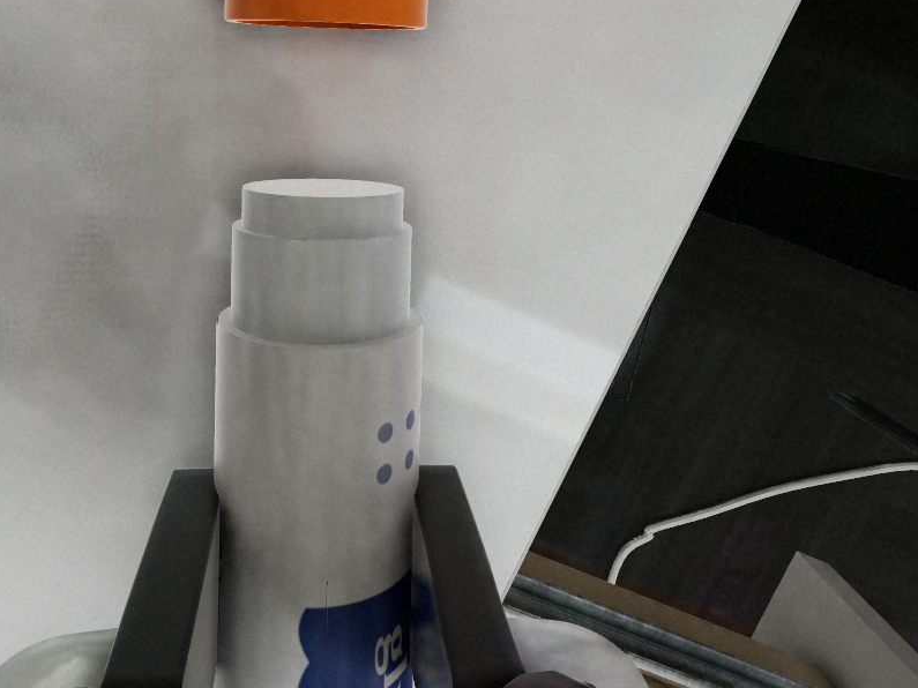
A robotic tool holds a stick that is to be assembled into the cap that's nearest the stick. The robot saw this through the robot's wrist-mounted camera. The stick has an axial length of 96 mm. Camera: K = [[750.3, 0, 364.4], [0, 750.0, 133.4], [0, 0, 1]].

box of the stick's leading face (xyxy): [242, 178, 403, 197]
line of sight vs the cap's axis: 88 deg
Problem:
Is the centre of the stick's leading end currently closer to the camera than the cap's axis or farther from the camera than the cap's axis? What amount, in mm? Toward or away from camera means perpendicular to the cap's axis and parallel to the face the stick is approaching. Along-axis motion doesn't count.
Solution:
Hard to tell from this view: somewhere between 17.0 mm closer and 4.0 mm farther. I'd look again from closer, or from another side.
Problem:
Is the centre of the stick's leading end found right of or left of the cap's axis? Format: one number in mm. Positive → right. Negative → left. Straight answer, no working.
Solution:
0.3
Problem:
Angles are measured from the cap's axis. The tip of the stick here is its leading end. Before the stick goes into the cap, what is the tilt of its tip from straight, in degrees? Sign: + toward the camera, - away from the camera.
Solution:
-4°
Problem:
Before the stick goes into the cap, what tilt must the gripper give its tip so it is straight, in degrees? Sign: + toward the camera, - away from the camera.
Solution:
+4°
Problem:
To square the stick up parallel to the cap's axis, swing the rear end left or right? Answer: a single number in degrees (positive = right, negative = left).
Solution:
-1
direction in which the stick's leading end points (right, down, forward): [0.02, -1.00, -0.04]
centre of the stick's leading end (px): (323, 186)
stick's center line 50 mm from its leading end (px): (315, 557)
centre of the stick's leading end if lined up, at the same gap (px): (321, 179)
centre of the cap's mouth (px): (326, 25)
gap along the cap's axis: 21.3 mm
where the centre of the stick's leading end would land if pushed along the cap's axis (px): (328, 23)
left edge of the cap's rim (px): (235, 21)
